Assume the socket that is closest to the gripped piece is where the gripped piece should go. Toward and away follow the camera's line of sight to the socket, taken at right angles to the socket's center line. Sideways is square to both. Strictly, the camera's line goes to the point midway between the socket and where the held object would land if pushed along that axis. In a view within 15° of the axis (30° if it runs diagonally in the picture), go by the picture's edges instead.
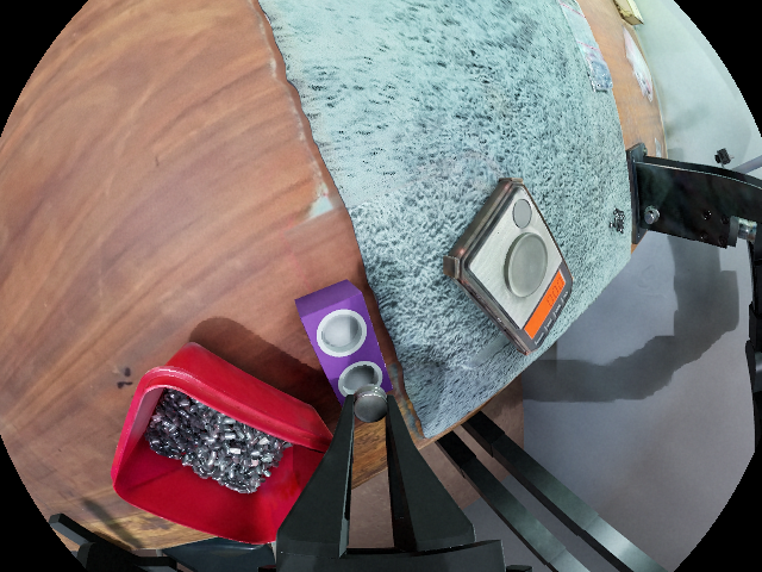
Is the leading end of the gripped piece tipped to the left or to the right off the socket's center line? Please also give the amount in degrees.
Right, 13°
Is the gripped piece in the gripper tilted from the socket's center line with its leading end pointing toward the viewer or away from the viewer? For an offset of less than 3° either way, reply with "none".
Away
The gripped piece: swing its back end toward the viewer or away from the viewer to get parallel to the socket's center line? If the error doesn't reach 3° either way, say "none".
Away
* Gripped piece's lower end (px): [369, 398]
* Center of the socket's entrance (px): [360, 381]
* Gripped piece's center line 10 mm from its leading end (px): [370, 408]
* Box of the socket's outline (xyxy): [342, 365, 378, 396]
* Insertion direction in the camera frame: [-0.38, -0.25, 0.89]
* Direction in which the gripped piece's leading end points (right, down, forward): [-0.06, -0.11, 0.99]
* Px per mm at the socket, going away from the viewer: 1.4
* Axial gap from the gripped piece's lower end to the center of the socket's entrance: 15.4 mm
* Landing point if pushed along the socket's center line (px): [360, 382]
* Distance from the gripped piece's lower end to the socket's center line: 0.6 mm
